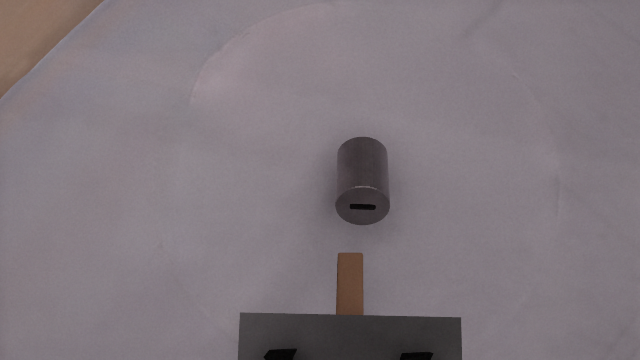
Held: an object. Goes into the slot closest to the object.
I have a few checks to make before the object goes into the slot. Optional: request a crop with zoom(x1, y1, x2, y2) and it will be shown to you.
zoom(220, 170, 410, 360)
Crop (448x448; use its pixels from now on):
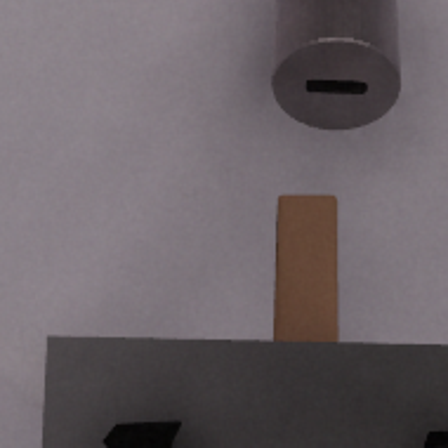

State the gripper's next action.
Turn the object 3° clockwise, as seen from its back end. Shift the object 4 mm right and 6 mm closer to the camera. Then push it straight in.
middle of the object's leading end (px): (307, 196)
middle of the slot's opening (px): (336, 86)
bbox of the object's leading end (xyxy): [277, 192, 337, 201]
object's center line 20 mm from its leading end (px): (306, 314)
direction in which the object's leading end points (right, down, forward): [0.04, -0.69, 0.72]
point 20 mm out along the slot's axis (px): (336, 191)

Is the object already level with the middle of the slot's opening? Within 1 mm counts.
no
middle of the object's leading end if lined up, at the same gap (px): (336, 171)
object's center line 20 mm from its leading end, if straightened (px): (306, 313)
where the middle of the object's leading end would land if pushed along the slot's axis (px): (308, 112)
